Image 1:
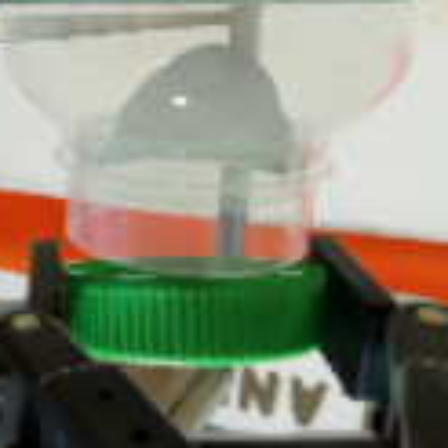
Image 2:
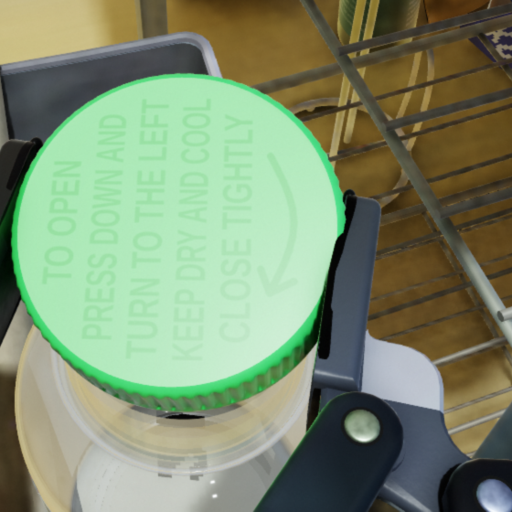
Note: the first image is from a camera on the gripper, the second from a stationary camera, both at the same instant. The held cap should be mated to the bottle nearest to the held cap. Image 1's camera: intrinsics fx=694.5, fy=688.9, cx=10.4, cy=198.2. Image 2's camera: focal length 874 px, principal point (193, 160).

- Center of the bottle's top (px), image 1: (182, 234)
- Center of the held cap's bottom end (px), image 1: (180, 265)
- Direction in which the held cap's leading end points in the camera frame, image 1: [-0.02, -1.00, 0.02]
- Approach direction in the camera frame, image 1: [-0.01, -0.96, -0.27]
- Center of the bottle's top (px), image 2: (184, 299)
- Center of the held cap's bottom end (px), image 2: (184, 248)
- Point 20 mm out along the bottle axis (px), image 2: (182, 244)
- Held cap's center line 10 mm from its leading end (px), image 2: (179, 233)
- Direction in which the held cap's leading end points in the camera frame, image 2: [0.09, 0.36, 0.93]
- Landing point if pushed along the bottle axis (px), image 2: (185, 272)
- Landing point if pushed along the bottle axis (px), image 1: (183, 226)

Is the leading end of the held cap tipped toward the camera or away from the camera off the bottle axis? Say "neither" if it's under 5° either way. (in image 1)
Away

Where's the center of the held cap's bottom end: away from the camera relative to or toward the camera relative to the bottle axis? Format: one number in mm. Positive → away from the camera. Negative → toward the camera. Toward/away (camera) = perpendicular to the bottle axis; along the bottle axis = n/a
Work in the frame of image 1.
5.8

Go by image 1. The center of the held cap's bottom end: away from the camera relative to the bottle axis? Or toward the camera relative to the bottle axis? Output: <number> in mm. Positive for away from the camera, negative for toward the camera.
5.8

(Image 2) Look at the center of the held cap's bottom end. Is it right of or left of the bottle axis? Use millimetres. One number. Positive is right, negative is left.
0.3

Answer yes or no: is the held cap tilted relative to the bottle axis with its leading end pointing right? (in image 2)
Yes

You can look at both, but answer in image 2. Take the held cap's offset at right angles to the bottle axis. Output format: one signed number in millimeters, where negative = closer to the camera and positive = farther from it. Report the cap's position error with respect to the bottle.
5.8
